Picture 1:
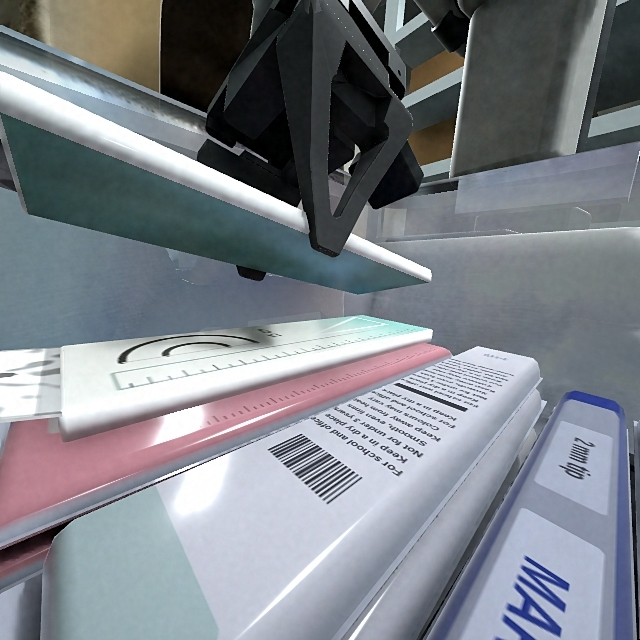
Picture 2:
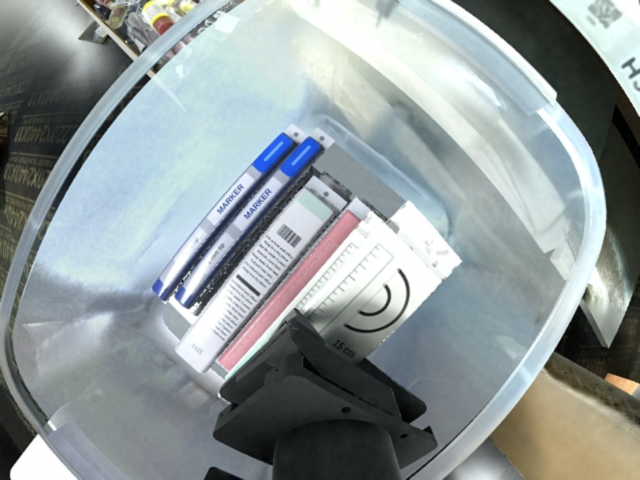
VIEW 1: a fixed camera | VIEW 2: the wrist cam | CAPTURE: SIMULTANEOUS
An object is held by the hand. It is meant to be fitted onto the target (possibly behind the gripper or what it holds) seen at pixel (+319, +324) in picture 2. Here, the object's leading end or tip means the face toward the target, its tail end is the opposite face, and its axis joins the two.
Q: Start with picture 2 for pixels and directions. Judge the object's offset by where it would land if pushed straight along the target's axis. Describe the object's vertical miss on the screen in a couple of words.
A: Too far down

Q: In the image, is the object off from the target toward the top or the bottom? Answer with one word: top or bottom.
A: bottom

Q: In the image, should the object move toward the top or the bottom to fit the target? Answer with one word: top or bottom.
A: top

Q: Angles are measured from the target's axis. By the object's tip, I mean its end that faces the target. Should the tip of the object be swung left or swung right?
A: It should be swung right.

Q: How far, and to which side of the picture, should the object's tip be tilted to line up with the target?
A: 4° to the right

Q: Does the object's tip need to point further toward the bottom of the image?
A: Yes

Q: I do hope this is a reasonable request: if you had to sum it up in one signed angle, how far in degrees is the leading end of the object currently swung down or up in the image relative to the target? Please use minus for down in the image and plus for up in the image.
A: +16°

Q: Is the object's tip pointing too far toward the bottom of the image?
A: No
